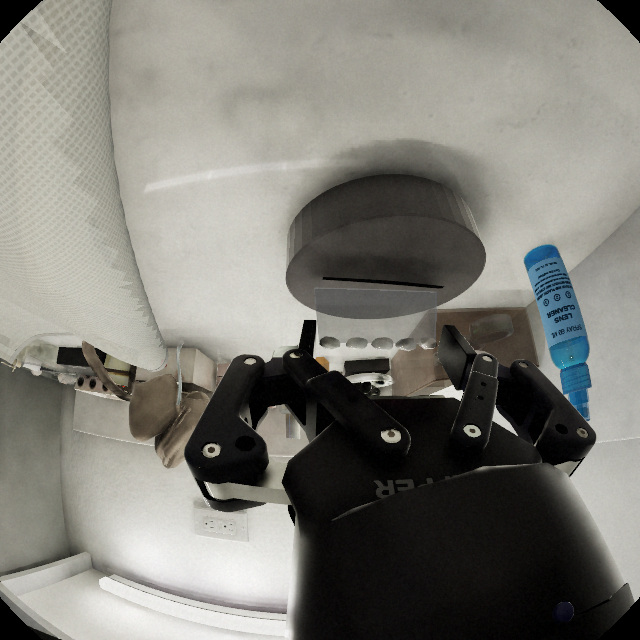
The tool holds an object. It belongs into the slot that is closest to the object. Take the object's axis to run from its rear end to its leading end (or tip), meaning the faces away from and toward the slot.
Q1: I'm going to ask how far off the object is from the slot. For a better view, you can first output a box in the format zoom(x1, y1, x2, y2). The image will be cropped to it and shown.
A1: zoom(230, 170, 470, 410)
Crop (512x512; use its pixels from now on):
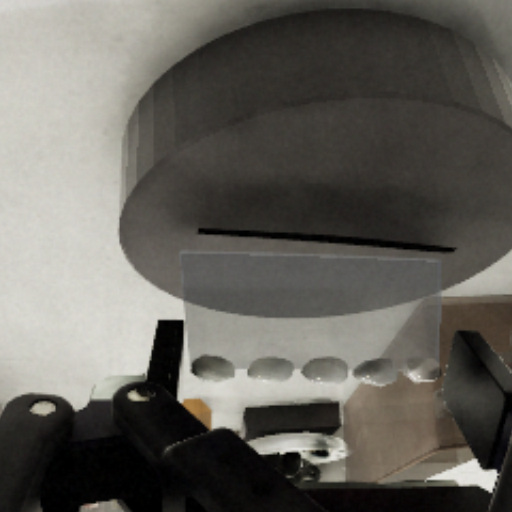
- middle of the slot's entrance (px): (337, 239)
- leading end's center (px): (319, 254)
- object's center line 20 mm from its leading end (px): (325, 326)
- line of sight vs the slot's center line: 62 degrees
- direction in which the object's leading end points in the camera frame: [-0.02, -0.97, 0.23]
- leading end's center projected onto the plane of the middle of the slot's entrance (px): (317, 242)
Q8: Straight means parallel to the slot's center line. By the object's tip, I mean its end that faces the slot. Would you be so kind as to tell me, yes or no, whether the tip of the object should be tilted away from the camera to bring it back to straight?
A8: Yes
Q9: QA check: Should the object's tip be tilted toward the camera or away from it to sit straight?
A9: The tip should be tilted 8° away from the camera.
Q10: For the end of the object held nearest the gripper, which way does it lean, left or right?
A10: left
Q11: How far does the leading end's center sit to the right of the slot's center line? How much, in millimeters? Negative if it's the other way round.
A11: -5.4
